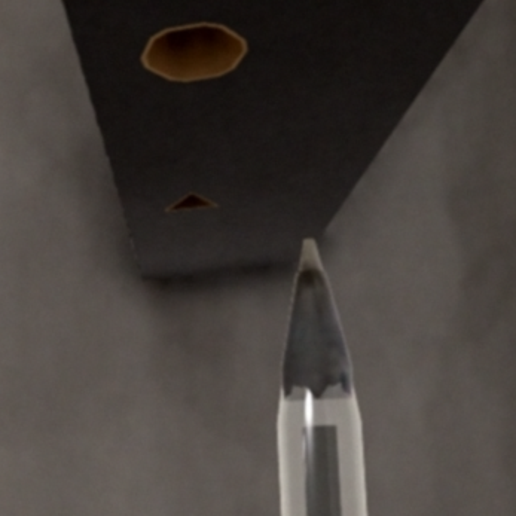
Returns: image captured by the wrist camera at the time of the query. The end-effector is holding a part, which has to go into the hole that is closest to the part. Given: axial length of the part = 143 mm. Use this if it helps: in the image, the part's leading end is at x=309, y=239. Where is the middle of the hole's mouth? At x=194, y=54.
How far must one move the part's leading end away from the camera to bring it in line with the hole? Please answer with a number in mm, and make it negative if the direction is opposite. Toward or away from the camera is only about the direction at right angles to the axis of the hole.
-2.7
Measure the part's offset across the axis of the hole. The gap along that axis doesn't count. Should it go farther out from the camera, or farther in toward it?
Farther in toward the camera, 2.7 mm.
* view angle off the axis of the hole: 60°
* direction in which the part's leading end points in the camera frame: [-0.05, -0.99, 0.13]
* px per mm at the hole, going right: 10.5
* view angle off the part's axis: 77°
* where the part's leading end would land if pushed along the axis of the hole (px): x=278, y=56
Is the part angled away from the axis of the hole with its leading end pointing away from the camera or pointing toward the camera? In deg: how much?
toward, 1°
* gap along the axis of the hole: 18.9 mm
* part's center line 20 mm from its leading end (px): x=320, y=453
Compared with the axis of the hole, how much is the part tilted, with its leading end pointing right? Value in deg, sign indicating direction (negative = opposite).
6
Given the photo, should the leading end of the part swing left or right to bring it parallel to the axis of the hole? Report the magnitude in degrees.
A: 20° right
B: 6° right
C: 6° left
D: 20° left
C
